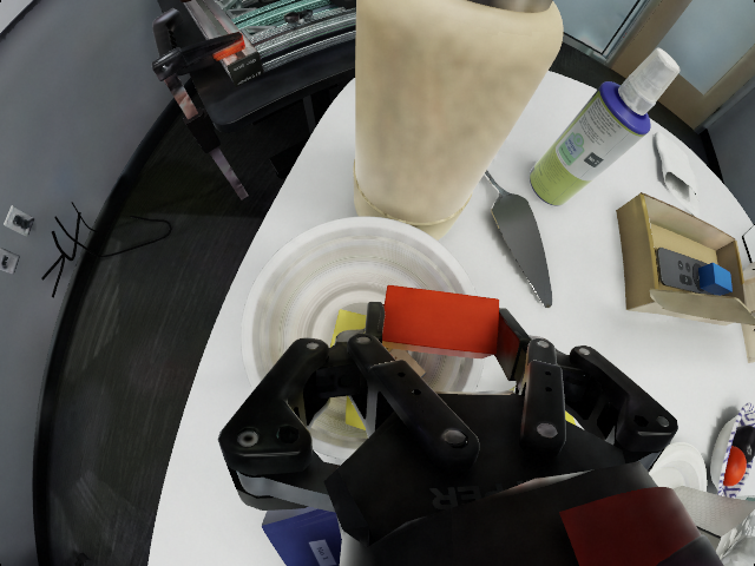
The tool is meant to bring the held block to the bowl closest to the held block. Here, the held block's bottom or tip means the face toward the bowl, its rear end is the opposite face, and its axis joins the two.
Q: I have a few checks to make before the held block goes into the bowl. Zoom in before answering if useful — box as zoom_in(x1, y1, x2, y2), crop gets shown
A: zoom_in(140, 30, 610, 500)
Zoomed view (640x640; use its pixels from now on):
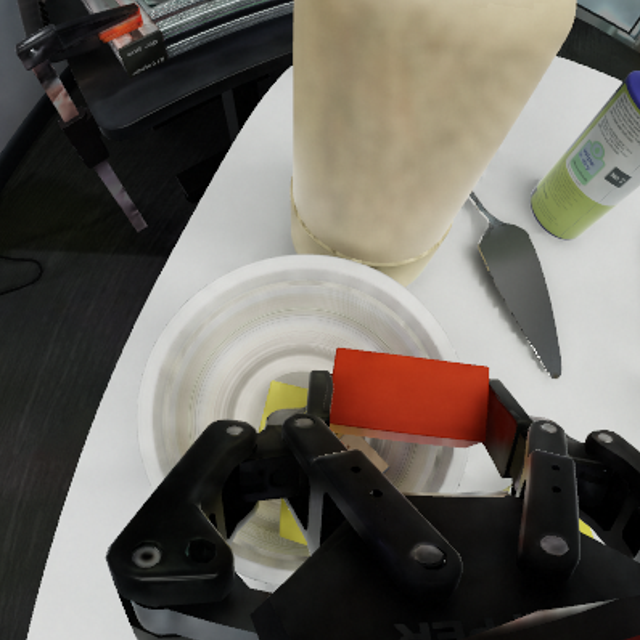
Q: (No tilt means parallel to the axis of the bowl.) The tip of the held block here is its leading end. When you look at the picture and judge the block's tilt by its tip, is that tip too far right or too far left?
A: The tip is too far right.
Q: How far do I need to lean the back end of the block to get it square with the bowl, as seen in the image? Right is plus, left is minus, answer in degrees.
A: 5°
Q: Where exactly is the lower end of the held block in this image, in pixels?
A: (401, 407)
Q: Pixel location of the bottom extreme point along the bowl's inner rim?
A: (305, 570)
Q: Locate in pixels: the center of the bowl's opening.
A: (305, 415)
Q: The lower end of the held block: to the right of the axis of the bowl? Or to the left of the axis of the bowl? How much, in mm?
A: 39.8 mm right
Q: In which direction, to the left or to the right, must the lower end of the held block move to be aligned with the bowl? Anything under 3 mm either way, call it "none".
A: left
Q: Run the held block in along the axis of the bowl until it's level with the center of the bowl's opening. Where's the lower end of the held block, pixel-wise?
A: (394, 410)
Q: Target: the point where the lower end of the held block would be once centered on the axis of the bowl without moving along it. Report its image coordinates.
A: (306, 412)
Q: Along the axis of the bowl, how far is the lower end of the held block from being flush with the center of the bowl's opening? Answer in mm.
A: Can't tell exactly from nearly end-on: roughly 0 to 19 mm. A look from the side would help.
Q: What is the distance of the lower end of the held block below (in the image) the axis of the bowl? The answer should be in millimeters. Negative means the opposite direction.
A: -2.1
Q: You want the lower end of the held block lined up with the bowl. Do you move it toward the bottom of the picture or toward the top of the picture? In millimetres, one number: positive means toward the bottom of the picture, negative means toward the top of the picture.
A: 2.1
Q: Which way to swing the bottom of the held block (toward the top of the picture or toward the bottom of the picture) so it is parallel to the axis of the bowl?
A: up
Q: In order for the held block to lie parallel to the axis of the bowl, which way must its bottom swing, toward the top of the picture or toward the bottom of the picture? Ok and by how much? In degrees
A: 5° up
